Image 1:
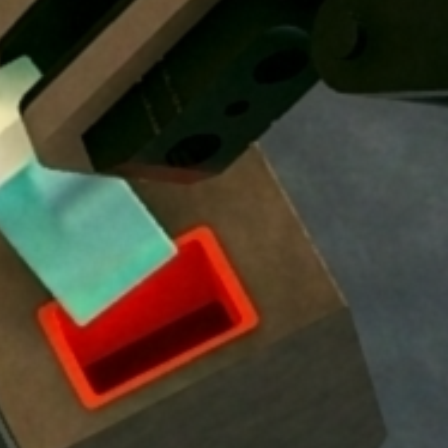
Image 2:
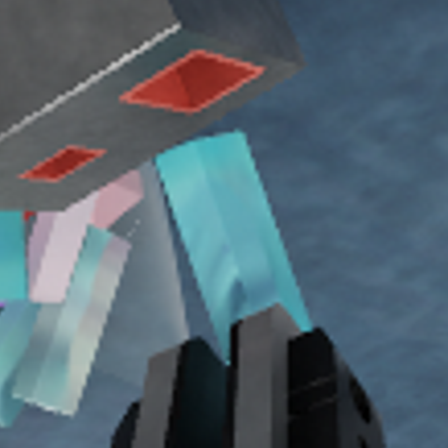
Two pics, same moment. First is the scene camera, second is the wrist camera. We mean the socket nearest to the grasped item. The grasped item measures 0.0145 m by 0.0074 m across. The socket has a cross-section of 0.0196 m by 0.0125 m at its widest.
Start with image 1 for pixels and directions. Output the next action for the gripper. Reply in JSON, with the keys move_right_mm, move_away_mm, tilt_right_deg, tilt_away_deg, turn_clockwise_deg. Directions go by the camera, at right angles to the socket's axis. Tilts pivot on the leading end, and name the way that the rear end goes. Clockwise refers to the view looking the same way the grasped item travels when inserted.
{"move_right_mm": 1.6, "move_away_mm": -3.6, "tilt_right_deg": 10, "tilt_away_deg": -7, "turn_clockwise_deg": 8}
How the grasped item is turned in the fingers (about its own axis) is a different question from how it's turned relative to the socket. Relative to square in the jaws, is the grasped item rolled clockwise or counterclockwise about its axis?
counterclockwise
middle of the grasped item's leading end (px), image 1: [114, 270]
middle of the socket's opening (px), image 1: [147, 316]
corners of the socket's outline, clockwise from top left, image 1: [50, 311], [198, 236], [244, 322], [96, 397]
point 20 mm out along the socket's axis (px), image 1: [122, 249]
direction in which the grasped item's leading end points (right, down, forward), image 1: [0.37, 0.46, 0.81]
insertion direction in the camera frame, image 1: [0.19, 0.42, 0.89]
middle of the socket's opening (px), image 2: [195, 83]
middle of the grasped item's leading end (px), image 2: [198, 142]
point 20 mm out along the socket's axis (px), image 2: [247, 205]
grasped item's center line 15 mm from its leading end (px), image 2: [232, 238]
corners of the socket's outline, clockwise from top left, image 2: [127, 97], [197, 54], [258, 71], [193, 109]
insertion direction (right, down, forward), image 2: [-0.40, -0.88, 0.24]
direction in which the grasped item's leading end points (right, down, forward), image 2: [-0.34, -0.94, 0.05]
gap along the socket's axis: 7.8 mm
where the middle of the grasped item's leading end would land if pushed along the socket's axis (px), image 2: [179, 96]
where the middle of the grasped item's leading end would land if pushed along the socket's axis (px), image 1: [124, 295]
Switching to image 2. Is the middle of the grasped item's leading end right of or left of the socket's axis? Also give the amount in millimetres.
left, 3.0 mm
